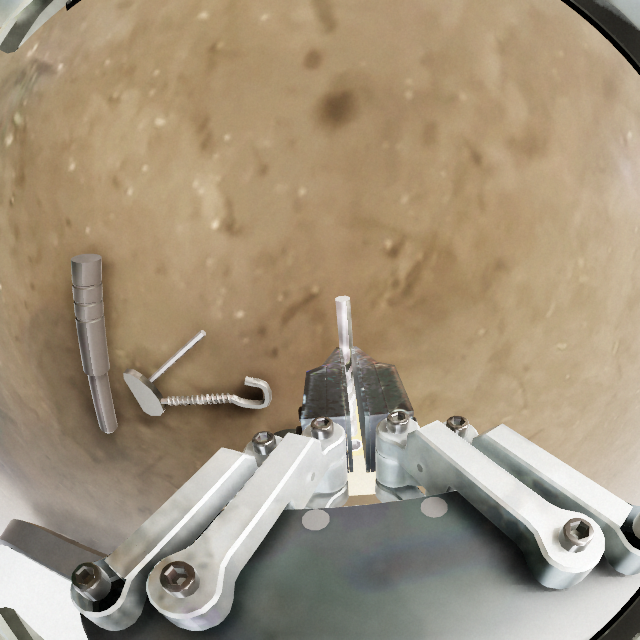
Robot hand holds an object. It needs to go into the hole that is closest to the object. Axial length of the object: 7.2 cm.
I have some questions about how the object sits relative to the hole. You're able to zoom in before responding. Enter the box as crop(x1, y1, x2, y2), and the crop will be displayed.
crop(300, 370, 400, 470)
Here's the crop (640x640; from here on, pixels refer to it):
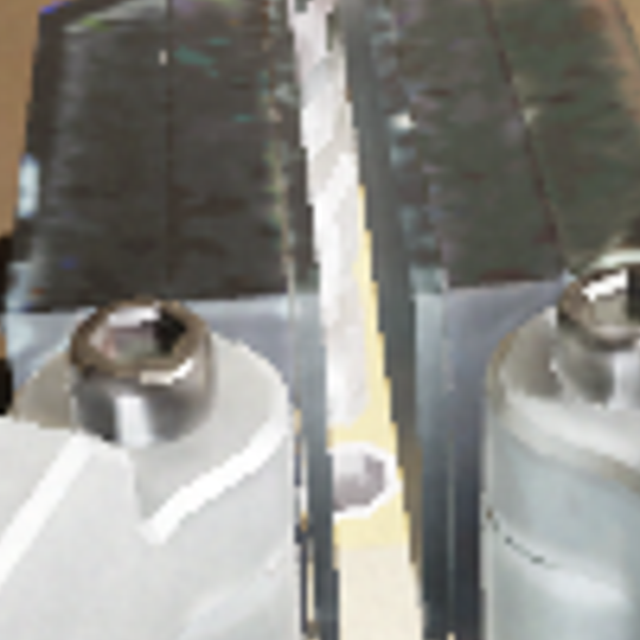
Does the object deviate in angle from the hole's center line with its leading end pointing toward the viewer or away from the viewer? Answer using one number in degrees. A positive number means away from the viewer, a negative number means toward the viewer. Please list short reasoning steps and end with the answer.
Leading end at [332, 401]
30 mm back along its center line: [313, 103]
If it were straight, that would be at [265, 98]
The difference has a component of 13.3 px toward the viewer
At about 8.25 px/mm, that's 13.3 / 8.25 = 1.6 mm
Its tail end leans asin(1.6 / 30) = 3° that way, so its leading end points away from the viewer
Answer: 3
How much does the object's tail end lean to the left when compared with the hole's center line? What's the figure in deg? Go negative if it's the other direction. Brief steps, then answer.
Leading end at [332, 401]
30 mm back along its center line: [313, 103]
If it were straight, that would be at [265, 98]
The difference has a component of 45.3 px to the right
At about 14.39 px/mm, that's 45.3 / 14.39 = 3.1 mm
Its tail end leans asin(3.1 / 30) = 6° that way, so its leading end points to the left
Answer: -6
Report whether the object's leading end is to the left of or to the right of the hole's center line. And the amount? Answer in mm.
right, 0.2 mm
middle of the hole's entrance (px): [346, 480]
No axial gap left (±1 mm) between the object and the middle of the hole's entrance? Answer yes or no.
no
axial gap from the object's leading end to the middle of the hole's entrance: 11.1 mm
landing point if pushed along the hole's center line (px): [352, 496]
